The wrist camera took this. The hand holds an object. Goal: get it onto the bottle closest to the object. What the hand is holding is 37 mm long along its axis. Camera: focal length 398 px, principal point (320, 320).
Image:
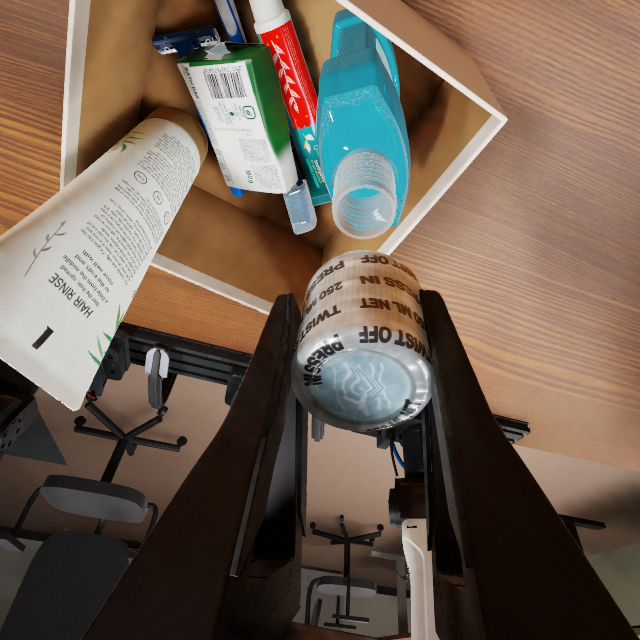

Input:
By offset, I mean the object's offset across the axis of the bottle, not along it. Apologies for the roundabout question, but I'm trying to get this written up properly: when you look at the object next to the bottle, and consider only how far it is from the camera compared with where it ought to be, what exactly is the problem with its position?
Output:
It's too close to the camera

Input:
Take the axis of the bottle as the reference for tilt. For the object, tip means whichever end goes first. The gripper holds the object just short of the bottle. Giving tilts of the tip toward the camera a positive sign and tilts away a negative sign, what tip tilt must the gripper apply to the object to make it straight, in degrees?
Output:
+11°
